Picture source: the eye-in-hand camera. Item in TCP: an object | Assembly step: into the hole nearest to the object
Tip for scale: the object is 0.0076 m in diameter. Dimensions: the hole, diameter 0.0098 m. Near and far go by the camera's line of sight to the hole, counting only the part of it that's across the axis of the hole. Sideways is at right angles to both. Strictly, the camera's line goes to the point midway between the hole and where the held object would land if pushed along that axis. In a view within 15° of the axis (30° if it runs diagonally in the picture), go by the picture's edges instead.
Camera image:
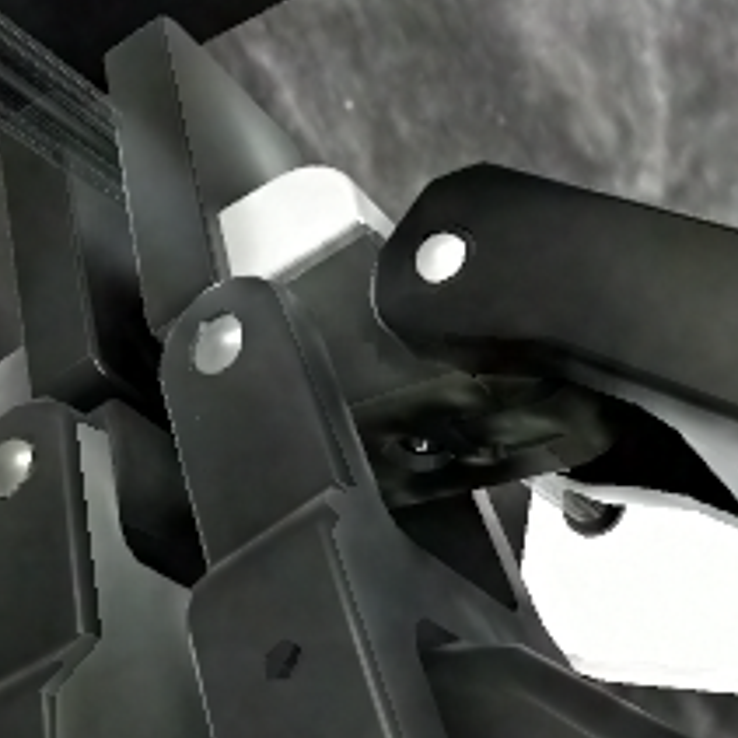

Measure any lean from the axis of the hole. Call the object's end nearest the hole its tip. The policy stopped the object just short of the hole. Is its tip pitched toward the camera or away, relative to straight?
Its tip is pitched toward the camera.

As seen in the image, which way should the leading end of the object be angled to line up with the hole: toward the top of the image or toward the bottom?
top

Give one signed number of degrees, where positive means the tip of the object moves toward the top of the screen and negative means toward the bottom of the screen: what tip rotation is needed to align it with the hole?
3

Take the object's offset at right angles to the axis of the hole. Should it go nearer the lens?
No

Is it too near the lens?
Yes

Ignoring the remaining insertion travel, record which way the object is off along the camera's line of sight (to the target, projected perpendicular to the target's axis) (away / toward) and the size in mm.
Toward, 2.4 mm
